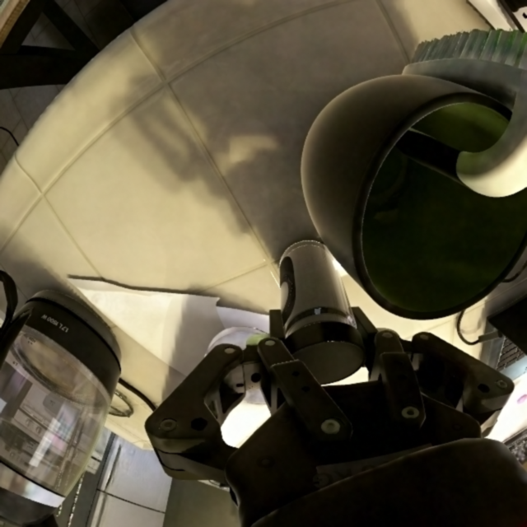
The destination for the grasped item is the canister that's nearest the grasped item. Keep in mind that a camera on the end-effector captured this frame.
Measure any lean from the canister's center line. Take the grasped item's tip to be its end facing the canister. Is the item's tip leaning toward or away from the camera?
It's leaning toward the camera.
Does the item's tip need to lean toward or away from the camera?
It needs to lean away from the camera.
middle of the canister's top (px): [320, 338]
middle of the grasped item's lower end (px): [321, 347]
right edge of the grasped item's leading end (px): [361, 339]
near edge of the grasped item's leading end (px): [317, 322]
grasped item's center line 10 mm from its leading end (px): [324, 363]
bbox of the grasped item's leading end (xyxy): [280, 321, 361, 369]
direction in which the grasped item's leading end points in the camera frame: [0.00, -0.60, 0.80]
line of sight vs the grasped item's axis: 56 degrees
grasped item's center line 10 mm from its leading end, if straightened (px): [323, 362]
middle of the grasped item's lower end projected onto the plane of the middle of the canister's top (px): [319, 338]
